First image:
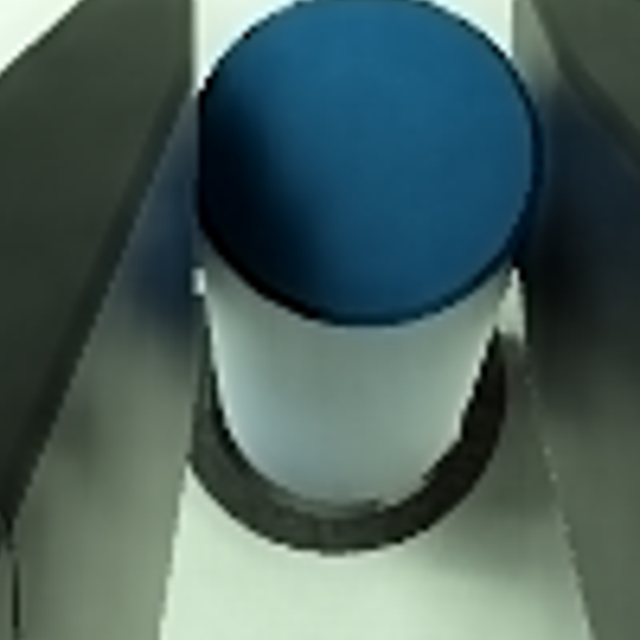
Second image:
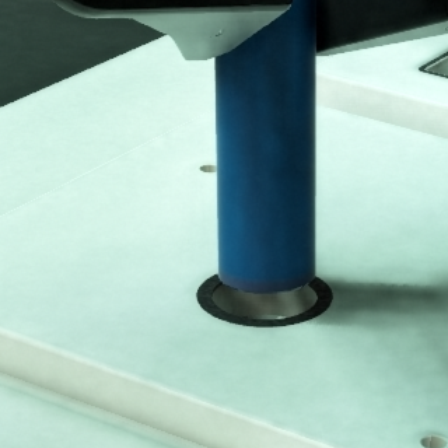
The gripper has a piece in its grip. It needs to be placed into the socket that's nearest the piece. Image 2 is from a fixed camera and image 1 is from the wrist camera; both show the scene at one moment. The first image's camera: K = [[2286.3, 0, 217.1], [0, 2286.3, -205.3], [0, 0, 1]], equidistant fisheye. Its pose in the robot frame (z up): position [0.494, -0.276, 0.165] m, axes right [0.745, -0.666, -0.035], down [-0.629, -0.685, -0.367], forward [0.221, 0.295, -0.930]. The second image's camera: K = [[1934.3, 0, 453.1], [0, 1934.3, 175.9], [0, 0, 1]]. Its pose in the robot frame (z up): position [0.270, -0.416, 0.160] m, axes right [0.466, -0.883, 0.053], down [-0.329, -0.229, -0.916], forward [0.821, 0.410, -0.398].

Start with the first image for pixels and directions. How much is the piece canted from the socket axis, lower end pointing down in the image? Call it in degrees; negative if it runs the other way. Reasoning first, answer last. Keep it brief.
Lower end at (343, 383)
30 mm back along its center line: (354, 263)
If it were straight, that would be at (354, 314)
The difference has a component of 52.0 px up in the image
At about 19.11 px/mm, that's 52.0 / 19.11 = 2.7 mm
Its rear end leans asin(2.7 / 30) = 5° that way, so its lower end points down in the image
Answer: 5
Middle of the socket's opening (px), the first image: (338, 387)
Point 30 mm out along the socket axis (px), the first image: (347, 321)
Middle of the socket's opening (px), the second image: (264, 295)
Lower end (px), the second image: (267, 276)
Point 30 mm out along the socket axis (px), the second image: (267, 123)
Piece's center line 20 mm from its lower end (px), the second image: (266, 159)
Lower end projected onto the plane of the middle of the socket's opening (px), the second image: (266, 295)
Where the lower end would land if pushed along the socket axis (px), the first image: (342, 389)

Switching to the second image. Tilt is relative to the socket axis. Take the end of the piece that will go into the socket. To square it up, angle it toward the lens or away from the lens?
Away from the lens

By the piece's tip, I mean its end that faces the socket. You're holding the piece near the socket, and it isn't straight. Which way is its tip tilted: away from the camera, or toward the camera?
toward
